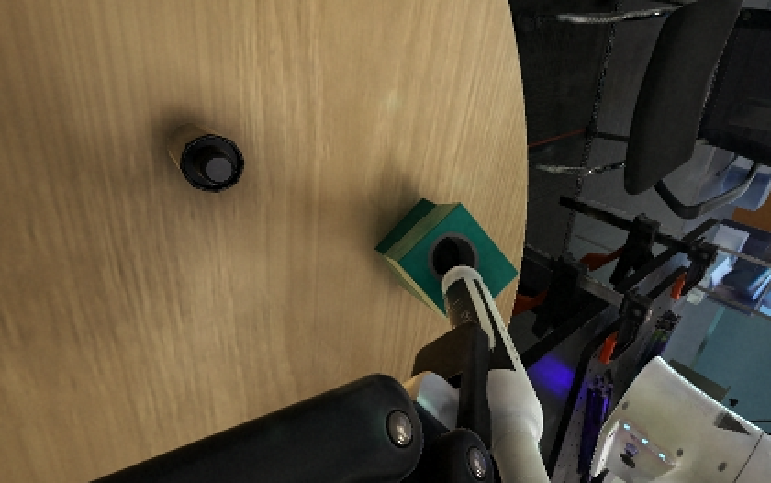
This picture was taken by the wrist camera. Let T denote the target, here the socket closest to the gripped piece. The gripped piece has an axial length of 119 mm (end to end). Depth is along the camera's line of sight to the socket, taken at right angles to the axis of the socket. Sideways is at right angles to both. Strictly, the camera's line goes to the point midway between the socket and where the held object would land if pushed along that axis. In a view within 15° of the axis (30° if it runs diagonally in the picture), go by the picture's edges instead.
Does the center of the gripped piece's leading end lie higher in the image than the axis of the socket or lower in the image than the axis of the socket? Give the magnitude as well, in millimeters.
lower, 9.6 mm
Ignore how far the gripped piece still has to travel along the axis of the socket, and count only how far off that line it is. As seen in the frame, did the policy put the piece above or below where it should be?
Below
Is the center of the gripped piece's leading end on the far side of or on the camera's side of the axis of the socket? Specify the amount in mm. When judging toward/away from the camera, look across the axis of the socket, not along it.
far side, 6.2 mm
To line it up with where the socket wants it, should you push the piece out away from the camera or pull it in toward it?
Pull in
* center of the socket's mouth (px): (454, 258)
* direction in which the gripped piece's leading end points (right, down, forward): [-0.03, -0.25, 0.97]
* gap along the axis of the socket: 4.8 mm
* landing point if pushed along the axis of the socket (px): (458, 283)
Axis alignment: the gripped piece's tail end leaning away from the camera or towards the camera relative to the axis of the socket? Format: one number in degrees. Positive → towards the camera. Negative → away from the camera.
9
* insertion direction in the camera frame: [-0.27, -0.06, 0.96]
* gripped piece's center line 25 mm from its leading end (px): (470, 307)
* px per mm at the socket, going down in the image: 2.2
